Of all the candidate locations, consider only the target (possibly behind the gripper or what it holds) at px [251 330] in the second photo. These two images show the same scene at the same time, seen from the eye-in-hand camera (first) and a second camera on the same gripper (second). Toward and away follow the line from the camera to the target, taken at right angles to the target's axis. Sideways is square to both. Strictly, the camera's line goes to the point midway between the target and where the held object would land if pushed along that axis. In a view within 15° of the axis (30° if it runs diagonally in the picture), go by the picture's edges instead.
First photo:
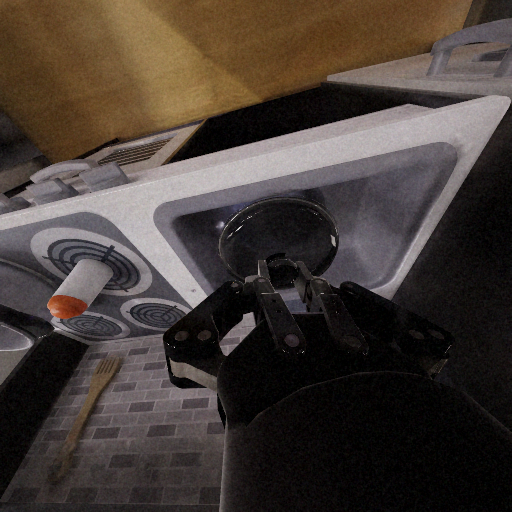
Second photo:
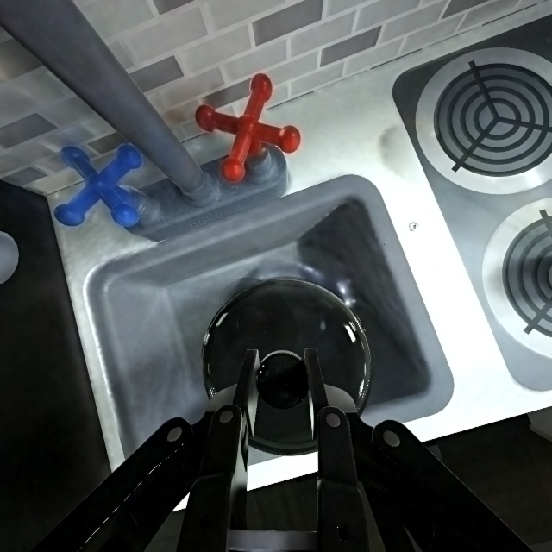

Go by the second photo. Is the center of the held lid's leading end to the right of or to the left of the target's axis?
Right
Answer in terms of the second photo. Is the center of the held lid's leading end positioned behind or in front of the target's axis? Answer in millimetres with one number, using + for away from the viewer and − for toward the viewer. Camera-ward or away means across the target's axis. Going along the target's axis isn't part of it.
5.6
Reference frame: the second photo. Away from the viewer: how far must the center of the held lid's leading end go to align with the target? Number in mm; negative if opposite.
-5.6
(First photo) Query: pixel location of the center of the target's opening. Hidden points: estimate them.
(295, 257)
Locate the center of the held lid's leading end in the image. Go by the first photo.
(277, 248)
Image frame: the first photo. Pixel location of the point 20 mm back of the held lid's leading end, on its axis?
(279, 263)
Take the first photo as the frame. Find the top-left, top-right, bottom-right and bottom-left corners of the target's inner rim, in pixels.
(166, 218), (441, 160), (382, 282), (224, 304)
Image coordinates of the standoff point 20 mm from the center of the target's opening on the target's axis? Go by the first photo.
(299, 270)
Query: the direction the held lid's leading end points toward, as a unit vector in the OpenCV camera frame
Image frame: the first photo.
[-0.03, -0.71, 0.70]
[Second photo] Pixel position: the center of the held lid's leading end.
(285, 359)
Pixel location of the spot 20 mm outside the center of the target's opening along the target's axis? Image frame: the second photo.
(245, 335)
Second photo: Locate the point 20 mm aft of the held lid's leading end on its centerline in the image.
(283, 370)
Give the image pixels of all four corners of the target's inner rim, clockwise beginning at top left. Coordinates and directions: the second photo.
(96, 280), (356, 187), (435, 389), (145, 474)
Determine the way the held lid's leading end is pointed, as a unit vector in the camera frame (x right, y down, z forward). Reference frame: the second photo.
[0.09, 0.07, 0.99]
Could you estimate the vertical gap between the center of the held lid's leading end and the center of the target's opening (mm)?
9.0
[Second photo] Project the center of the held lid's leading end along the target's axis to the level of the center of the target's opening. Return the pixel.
(285, 355)
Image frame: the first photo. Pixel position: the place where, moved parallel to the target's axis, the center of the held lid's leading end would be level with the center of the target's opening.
(276, 243)
